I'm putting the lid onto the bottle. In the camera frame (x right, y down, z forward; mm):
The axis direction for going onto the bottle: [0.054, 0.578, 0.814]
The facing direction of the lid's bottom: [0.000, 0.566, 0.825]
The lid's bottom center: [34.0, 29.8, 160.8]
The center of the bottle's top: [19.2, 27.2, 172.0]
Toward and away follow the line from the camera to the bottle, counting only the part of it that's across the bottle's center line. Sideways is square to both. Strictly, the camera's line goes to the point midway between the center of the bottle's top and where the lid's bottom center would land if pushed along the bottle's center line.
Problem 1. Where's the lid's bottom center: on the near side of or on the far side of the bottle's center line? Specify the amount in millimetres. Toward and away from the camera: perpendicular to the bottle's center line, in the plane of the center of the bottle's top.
4.6 mm to the near side

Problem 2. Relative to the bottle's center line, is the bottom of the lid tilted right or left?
left

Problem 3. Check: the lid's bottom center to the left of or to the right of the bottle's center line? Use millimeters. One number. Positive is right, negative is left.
16.8
